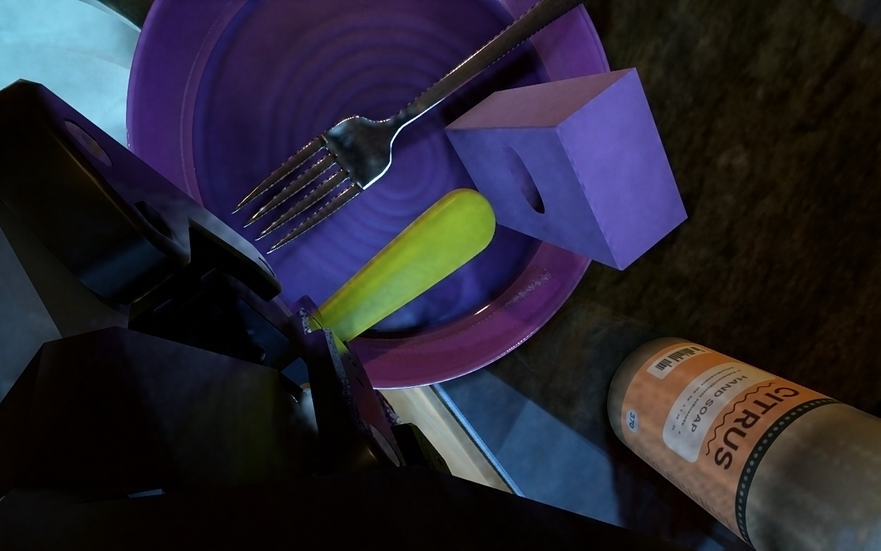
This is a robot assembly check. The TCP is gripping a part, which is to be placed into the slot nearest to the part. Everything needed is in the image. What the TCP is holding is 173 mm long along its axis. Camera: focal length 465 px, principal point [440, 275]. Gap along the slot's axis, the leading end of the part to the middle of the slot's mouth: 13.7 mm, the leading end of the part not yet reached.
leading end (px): [489, 203]
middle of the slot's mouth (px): [523, 180]
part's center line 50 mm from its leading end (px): [369, 295]
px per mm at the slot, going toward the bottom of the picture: 3.0
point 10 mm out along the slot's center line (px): [500, 198]
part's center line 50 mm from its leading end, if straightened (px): [368, 294]
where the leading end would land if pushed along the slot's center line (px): [520, 180]
